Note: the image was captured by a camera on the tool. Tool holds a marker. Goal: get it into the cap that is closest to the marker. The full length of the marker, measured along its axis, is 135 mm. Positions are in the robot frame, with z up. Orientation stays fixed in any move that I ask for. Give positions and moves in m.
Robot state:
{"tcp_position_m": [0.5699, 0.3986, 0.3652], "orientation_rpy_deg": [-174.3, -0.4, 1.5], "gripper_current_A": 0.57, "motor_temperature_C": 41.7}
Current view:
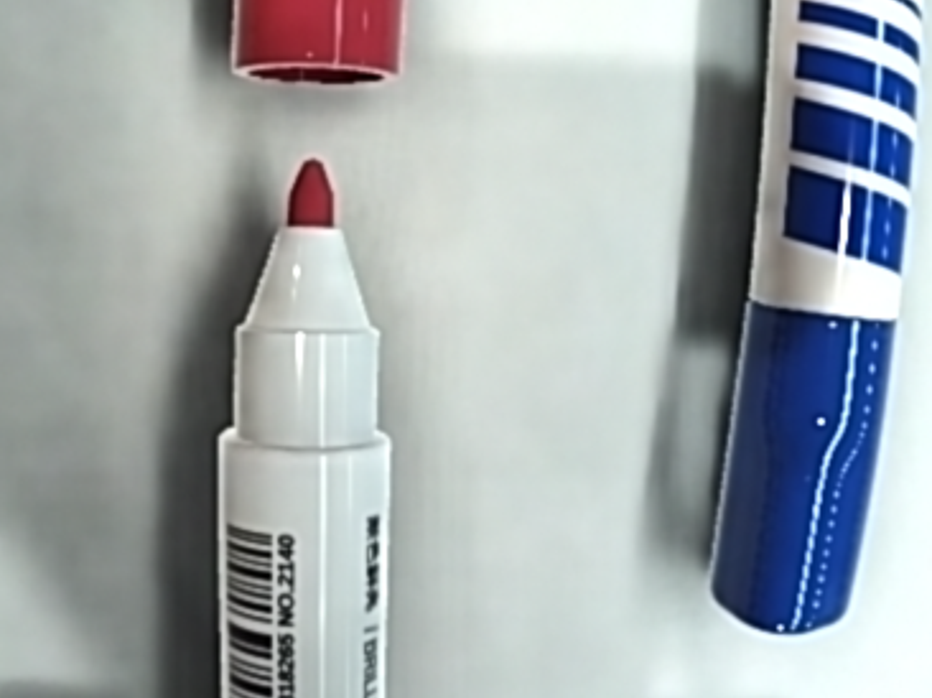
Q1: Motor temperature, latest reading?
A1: 41.7 C

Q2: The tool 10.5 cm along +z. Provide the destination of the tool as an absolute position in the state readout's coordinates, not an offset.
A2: [0.5699, 0.3986, 0.4702]
